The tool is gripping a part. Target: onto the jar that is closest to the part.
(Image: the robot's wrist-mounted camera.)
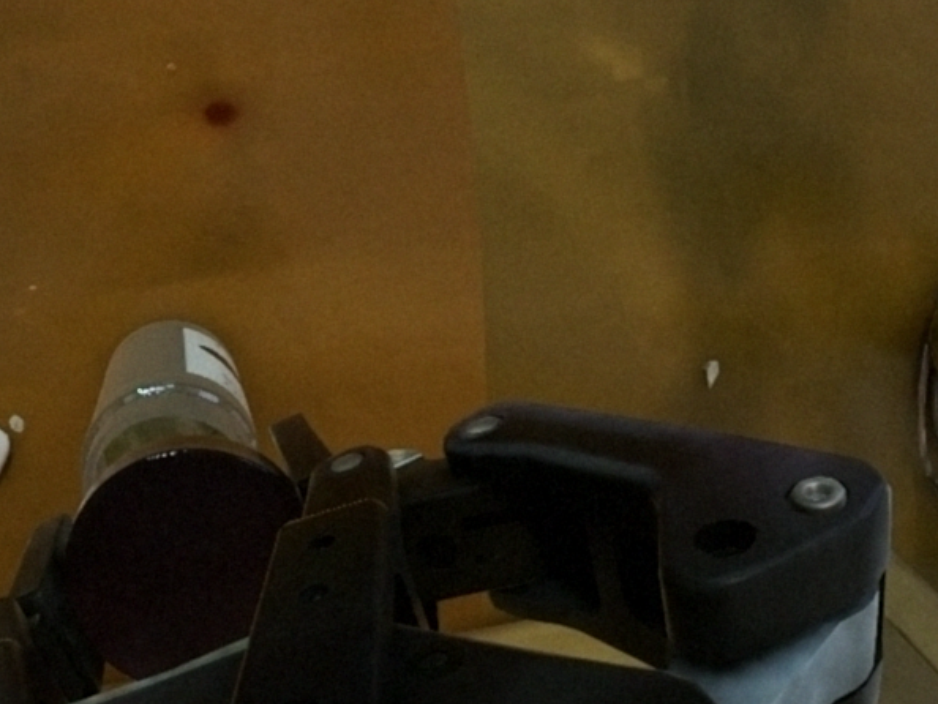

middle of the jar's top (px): [171, 491]
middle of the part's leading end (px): [194, 555]
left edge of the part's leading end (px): [72, 557]
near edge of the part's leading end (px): [191, 434]
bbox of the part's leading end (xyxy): [72, 434, 316, 663]
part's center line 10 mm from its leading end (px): [194, 575]
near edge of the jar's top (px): [168, 405]
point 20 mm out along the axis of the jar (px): [171, 533]
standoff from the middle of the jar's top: 29.9 mm
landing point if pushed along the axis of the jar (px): [190, 488]

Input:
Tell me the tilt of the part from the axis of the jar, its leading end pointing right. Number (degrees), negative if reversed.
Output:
1

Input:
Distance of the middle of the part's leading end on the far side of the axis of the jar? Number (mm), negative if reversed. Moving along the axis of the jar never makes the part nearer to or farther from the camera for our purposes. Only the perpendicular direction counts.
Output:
-0.6

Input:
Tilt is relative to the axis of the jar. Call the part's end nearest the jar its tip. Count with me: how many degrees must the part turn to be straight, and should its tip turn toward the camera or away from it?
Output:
9 degrees, toward the camera.

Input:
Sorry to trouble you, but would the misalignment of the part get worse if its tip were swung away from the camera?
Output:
Yes

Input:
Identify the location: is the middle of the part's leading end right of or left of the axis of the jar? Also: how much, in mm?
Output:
right, 4.1 mm

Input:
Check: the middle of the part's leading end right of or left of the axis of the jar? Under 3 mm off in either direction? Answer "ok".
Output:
right
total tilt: 9 degrees
